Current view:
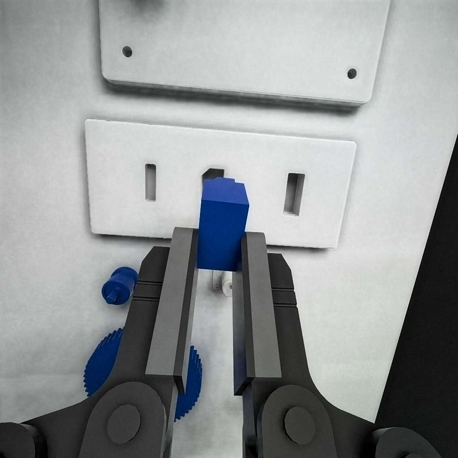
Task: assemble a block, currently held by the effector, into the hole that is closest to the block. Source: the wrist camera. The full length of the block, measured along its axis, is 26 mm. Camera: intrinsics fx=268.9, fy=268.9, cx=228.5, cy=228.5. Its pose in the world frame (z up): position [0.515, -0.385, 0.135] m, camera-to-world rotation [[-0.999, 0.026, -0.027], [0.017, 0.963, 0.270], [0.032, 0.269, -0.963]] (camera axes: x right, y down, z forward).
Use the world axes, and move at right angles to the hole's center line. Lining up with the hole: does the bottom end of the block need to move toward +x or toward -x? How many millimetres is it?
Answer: +x, 3.7 mm

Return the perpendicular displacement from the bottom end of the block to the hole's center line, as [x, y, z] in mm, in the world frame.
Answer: [3.7, -0.1, 0.0]

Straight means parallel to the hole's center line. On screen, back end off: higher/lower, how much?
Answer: Lower, 13°

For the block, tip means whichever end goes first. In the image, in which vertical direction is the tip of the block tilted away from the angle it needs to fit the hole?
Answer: Up

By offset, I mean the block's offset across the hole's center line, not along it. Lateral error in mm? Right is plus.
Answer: 3.7 mm

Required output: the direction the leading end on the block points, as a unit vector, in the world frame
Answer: [0.00, -0.23, -0.97]
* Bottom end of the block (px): [220, 200]
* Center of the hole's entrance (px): [211, 189]
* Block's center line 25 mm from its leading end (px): [220, 236]
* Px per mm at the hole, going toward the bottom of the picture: 2.2

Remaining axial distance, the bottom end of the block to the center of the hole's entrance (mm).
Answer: Hard to tell from nearly end-on: probably 19 to 32 mm. A side view would help.
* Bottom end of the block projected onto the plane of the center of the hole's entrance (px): [220, 190]
